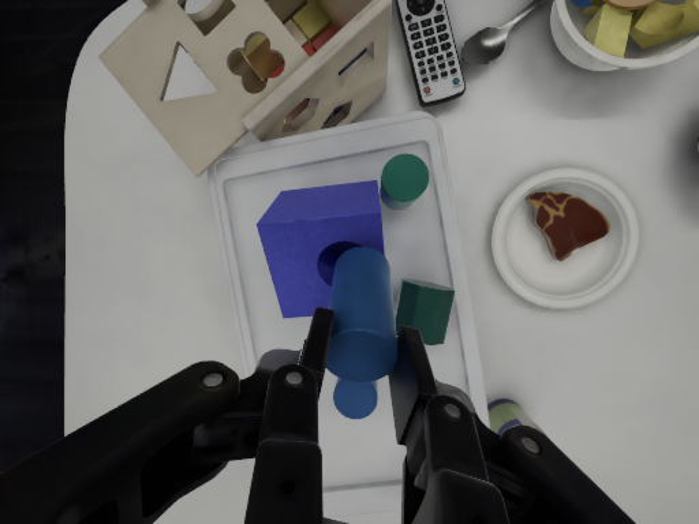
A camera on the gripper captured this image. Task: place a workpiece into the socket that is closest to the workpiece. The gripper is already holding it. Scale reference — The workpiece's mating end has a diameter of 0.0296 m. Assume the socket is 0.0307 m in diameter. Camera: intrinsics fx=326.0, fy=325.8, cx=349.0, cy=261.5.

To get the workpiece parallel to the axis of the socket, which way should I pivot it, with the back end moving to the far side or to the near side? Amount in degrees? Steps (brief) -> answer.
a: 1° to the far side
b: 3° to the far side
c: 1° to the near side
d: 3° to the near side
If it were straight, the workpiece would be seen about 31° from end-on
It's seen about 34° from end-on
Its back end leans 34 - 31 = 3° to the far side, so its leading end points to the near side
Final answer: d
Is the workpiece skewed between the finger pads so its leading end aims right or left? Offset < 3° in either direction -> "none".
none
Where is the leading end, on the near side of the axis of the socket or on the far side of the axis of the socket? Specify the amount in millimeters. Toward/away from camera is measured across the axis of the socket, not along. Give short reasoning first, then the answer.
Leading end at (362, 270), socket at (345, 266)
Gap along the axis ≈ 3.8 mm
Pushed straight in, it lands at (362, 266)
Its miss has a component of 1.1 px to the near side
Scale that way ≈ 1.59 px/mm
Offset = 1.1 / 1.59 = 0.7 mm
Final answer: Near side, 0.7 mm
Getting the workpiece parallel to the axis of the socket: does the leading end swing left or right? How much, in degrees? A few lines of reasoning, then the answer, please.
Leading end at (362, 270)
50 mm back along its center line: (359, 339)
If it were straight, that would be at (361, 333)
The difference has a component of 1.1 px left
At about 2.49 px/mm, that's 1.1 / 2.49 = 0.4 mm
Its back end leans asin(0.4 / 50) = 0° that way
Final answer: 0°
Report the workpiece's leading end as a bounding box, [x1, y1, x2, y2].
[334, 246, 390, 291]
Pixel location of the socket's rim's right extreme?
(373, 268)
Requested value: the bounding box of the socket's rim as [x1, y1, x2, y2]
[317, 241, 373, 290]
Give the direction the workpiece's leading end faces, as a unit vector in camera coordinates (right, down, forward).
[0.05, -0.54, 0.84]
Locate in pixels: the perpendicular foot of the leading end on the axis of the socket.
(344, 270)
